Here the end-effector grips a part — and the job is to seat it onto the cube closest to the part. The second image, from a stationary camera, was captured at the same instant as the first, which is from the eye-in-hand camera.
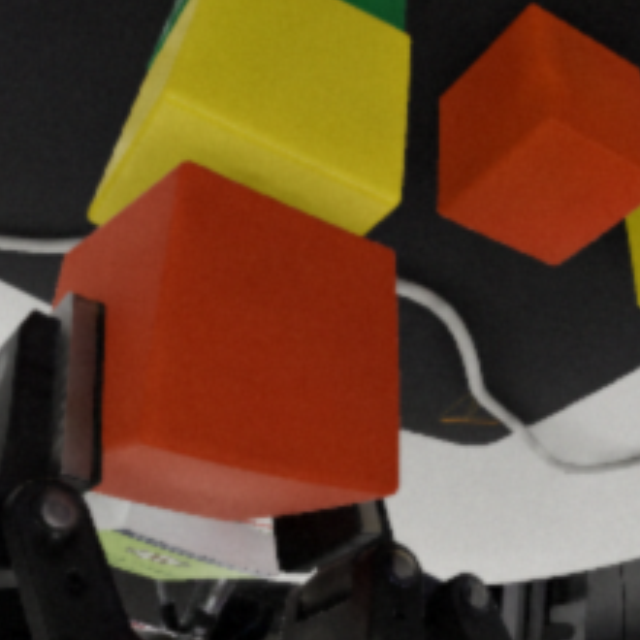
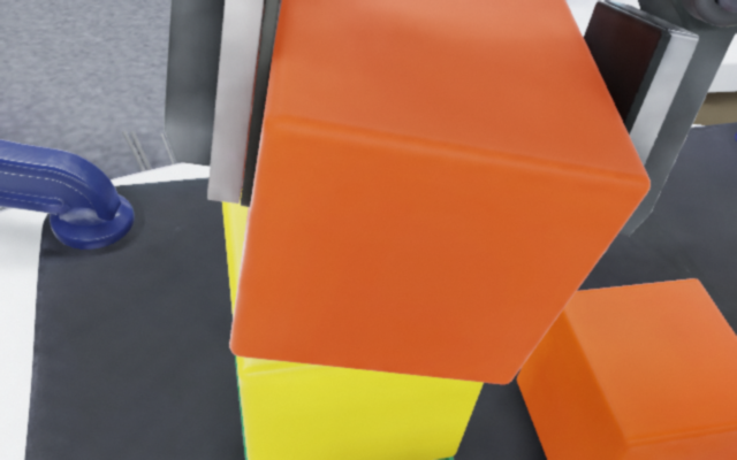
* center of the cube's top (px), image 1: (230, 217)
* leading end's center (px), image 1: (223, 253)
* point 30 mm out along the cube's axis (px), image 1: (194, 347)
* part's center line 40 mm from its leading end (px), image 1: (201, 442)
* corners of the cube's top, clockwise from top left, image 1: (162, 92), (404, 204), (280, 307), (83, 221)
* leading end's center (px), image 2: (370, 264)
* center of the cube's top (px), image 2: (350, 257)
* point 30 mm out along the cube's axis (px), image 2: (361, 143)
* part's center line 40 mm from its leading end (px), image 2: (430, 99)
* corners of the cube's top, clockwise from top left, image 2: (220, 186), (432, 168), (503, 341), (238, 378)
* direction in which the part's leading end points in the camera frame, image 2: [-0.23, 0.68, 0.70]
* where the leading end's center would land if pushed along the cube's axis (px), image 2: (368, 279)
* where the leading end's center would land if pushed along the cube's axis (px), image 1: (228, 236)
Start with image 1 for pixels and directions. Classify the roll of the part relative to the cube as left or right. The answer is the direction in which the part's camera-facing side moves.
right
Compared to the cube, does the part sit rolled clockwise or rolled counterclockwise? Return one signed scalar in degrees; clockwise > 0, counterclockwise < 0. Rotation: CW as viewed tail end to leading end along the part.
11
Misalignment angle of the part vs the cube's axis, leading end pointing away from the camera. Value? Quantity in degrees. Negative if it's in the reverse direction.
-4
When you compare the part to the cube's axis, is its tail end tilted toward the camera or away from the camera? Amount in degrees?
away, 4°
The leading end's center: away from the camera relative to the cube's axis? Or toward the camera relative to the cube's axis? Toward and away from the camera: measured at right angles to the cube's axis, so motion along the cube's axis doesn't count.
away
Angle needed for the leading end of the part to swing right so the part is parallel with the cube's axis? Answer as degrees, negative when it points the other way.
8
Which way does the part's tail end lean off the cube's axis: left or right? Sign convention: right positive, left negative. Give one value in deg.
8
